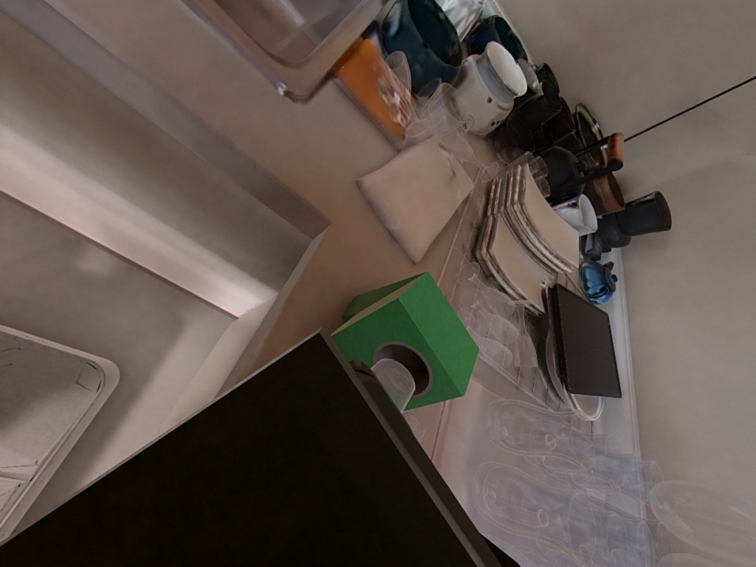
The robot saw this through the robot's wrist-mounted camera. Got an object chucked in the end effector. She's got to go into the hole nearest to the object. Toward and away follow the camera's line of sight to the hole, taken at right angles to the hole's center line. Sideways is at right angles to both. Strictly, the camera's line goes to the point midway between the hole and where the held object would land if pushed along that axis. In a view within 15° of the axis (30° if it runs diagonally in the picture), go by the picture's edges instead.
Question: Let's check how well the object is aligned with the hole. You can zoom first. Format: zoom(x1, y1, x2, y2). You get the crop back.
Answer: zoom(350, 330, 460, 440)
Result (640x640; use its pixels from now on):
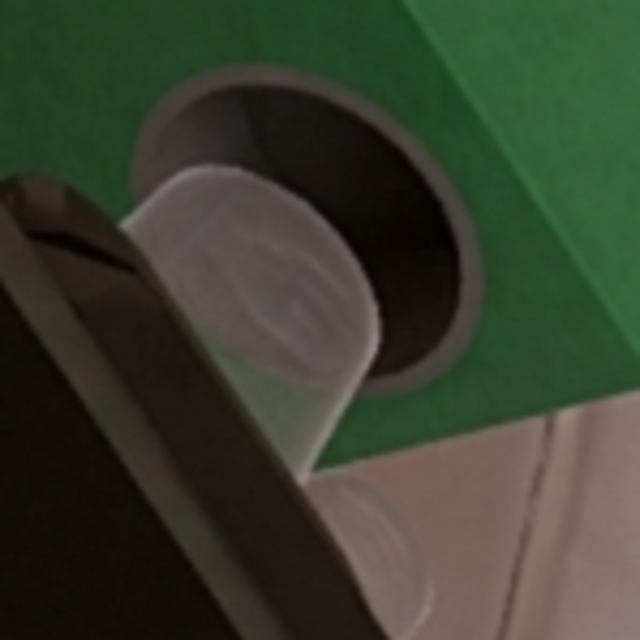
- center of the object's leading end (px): (267, 270)
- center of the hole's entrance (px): (297, 234)
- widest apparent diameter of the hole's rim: 349 px
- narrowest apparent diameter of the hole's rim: 250 px
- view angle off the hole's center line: 43°
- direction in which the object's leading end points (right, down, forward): [0.56, -0.40, 0.72]
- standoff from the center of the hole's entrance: 2.2 mm
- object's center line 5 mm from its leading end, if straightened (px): (244, 303)
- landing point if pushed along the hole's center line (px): (277, 256)

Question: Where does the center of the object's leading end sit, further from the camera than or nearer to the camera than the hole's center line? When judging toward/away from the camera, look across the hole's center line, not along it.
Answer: further

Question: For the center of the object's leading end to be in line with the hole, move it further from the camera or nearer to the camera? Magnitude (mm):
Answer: nearer, 3.8 mm

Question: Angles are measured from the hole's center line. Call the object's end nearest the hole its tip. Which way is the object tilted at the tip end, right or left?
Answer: Right

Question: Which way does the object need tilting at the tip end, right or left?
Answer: Left

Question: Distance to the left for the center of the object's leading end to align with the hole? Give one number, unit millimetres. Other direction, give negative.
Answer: -0.5

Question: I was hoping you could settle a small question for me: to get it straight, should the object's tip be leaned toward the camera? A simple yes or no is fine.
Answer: No
